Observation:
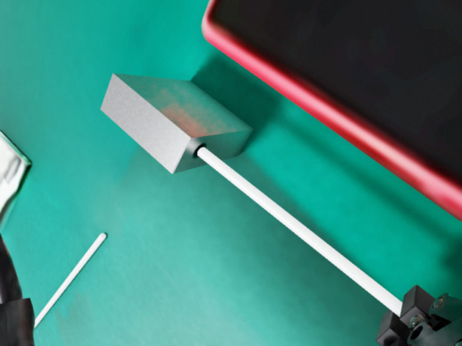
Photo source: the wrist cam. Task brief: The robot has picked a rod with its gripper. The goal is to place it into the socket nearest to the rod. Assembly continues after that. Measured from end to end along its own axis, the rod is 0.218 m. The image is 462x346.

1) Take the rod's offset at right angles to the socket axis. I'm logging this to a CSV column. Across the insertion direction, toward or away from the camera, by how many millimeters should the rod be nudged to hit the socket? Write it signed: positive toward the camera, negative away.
-2
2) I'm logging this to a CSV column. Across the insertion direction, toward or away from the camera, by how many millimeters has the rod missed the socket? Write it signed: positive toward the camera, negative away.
2
